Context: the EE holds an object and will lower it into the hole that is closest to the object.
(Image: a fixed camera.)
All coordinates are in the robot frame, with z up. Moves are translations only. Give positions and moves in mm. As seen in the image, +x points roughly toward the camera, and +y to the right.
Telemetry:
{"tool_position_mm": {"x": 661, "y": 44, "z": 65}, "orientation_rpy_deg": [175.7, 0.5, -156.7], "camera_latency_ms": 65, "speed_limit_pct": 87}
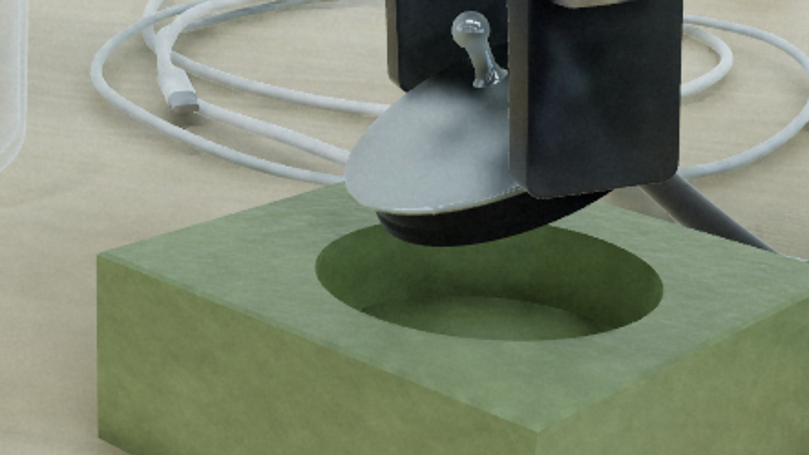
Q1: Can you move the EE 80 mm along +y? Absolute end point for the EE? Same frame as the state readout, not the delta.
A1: {"x": 661, "y": 124, "z": 65}
